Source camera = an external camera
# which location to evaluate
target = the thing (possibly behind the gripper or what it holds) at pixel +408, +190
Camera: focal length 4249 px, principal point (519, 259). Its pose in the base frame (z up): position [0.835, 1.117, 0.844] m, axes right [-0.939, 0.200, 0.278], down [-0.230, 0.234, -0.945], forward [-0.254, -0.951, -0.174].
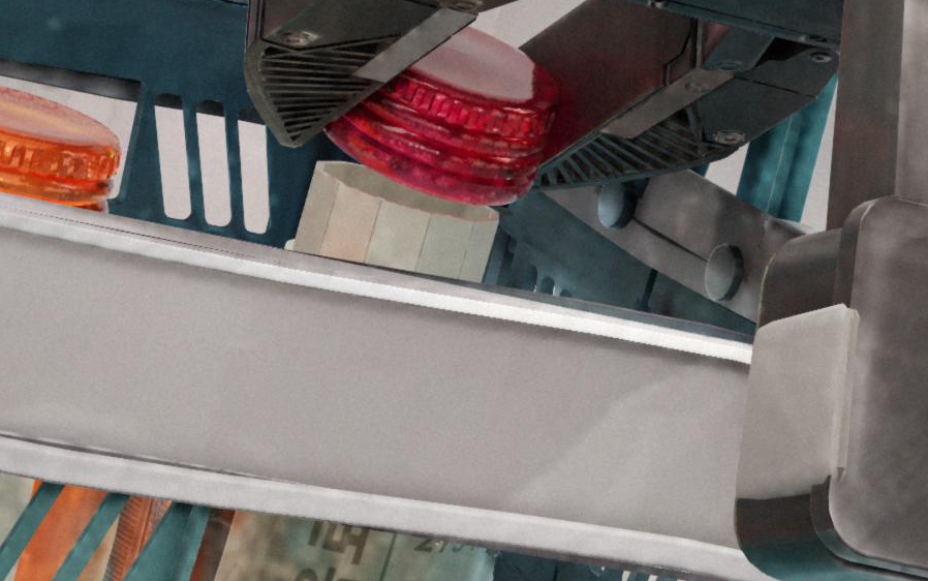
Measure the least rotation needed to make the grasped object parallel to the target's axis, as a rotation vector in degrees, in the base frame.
[13, 2, 0]
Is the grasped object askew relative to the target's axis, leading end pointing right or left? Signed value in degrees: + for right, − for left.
-5
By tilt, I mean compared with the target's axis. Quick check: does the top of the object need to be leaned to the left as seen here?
Yes.
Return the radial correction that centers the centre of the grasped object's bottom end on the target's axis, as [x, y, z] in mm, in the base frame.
[0.5, -0.1, 0.0]
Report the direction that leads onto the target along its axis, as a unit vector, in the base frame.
[0.00, 0.00, -1.00]
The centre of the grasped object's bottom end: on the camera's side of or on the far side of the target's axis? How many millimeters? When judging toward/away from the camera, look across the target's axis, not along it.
0.0 mm
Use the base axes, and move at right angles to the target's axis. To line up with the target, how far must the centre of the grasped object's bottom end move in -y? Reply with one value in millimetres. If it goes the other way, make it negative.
0.1
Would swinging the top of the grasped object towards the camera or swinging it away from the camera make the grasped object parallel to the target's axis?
Away
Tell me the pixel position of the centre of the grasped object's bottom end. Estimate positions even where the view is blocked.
(421, 154)
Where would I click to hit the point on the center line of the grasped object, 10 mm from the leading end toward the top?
(441, 102)
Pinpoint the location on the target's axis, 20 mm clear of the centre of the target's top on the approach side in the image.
(440, 78)
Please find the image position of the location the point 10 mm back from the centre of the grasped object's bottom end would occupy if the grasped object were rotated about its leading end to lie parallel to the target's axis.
(437, 98)
